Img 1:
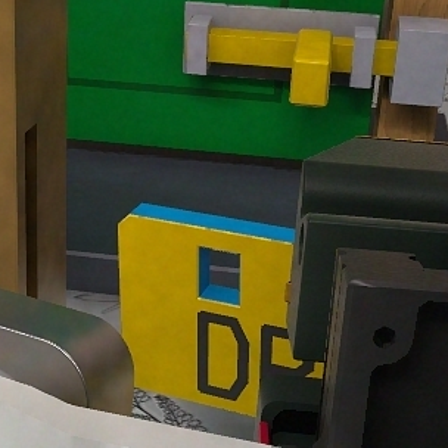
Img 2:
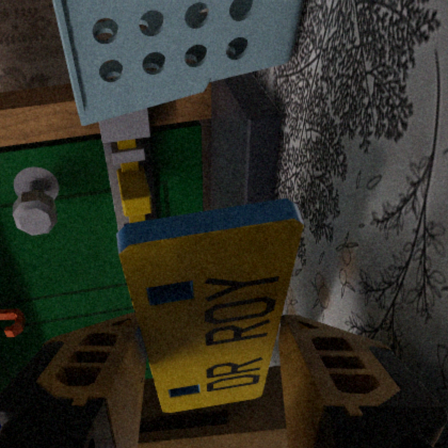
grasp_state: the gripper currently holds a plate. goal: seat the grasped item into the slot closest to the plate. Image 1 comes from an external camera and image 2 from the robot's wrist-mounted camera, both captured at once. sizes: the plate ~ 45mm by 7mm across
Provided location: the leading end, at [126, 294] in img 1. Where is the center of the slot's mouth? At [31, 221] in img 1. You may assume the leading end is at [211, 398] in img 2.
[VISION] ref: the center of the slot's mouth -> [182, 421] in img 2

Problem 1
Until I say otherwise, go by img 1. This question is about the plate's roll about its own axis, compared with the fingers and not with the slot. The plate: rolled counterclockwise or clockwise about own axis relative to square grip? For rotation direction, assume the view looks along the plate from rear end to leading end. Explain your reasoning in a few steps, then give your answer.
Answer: Across its leading end, its midline runs from [123, 212] to [128, 371]
Square in the fingers, that would run from [131, 207] to [121, 379]
So it's rolled about 11° counterclockwise
=> counterclockwise

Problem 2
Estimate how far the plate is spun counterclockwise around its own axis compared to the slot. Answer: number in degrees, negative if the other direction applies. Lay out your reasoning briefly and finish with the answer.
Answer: Across its leading end, its midline runs from [123, 212] to [128, 371]
Matched to the slot, that would run from [126, 210] to [126, 374]
So it's rolled about 3° counterclockwise
=> 3

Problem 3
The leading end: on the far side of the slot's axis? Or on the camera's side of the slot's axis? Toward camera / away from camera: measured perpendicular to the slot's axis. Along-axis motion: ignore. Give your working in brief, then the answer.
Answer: Img 1: leading end at [126, 294], slot at [31, 221]
Img 2: leading end at [211, 398], slot at [182, 421]
Let g be the gap along the axis, d the offset away from img 1's camera, and s the offset downward in img 1
s ≈ 14.0 mm
In img 1 it looks 23.7 mm out along the axis: 0.95 g + 0.31 d - 0.01 s = 23.7
In img 2 it looks 8.8 mm out along the axis: 0.48 g + 0.79 d - 0.38 s = 8.8
Solving: g = 24.0 mm, d = 3.3 mm
=> far side

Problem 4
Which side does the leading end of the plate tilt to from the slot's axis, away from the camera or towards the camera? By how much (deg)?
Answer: away, 11 degrees

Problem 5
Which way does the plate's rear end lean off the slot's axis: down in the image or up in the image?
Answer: down

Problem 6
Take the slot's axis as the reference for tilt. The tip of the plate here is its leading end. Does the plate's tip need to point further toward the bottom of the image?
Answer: Yes
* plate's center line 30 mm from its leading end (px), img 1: [249, 320]
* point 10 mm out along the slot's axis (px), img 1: [72, 226]
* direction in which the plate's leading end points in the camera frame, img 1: [-0.92, -0.14, 0.36]
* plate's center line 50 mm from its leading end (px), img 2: [210, 352]
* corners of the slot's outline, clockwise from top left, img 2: [135, 418], [227, 409], [229, 423], [135, 433]
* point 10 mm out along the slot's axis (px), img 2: [181, 410]
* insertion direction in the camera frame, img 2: [0.05, 0.66, 0.75]
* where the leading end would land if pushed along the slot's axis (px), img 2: [211, 424]
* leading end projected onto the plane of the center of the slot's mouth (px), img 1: [27, 281]

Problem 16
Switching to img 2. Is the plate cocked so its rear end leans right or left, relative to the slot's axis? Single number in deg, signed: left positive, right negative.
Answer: 1
